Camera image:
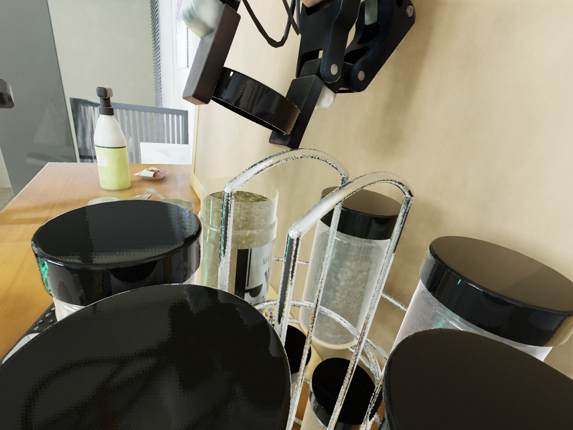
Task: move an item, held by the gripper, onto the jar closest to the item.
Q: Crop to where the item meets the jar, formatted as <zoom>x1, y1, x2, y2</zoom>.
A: <zoom>80, 40, 300, 260</zoom>
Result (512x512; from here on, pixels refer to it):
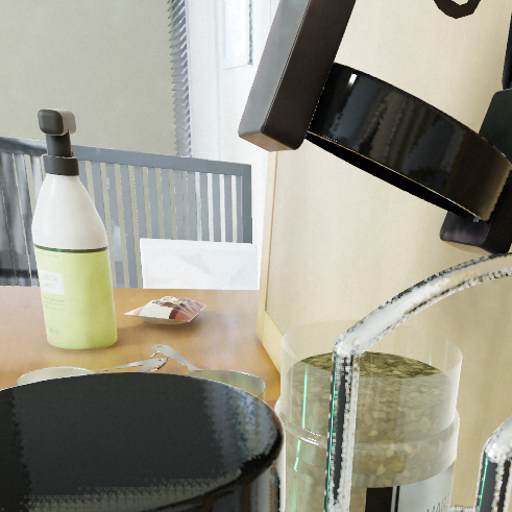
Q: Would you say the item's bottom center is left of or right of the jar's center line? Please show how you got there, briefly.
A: Bottom at (391, 178), jar at (371, 378)
Gap along the axis ≈ 42.6 mm
Pushed straight on, it lands at (376, 368)
Its miss has a component of 4.4 px right
Scale that way ≈ 4.38 px/mm
Offset = 4.4 / 4.38 = 1.0 mm
Answer: right
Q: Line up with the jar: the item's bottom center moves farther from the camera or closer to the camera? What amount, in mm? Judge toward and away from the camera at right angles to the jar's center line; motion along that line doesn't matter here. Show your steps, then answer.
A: Bottom at (391, 178), jar at (371, 378)
Gap along the axis ≈ 42.6 mm
Pushed straight on, it lands at (376, 368)
Its miss has a component of 9.9 px farther from the camera
Scale that way ≈ 1.53 px/mm
Offset = 9.9 / 1.53 = 6.5 mm
Answer: 6.5 mm closer
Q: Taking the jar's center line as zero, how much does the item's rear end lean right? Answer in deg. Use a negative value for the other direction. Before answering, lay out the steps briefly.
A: Bottom at (391, 178)
10 mm back along its center line: (409, 131)
If it were straight, that would be at (394, 126)
The difference has a component of 15.5 px right
At about 4.96 px/mm, that's 15.5 / 4.96 = 3.1 mm
Its rear end leans asin(3.1 / 10) = 18° that way, so its bottom points left
Answer: 18
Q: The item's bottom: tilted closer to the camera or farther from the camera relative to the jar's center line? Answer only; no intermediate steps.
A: closer
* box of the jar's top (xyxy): [287, 351, 451, 411]
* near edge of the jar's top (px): (369, 411)
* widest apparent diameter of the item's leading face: 227 px
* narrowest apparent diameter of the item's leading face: 14 px
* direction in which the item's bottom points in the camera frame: [-0.42, 0.89, 0.20]
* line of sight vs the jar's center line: 69°
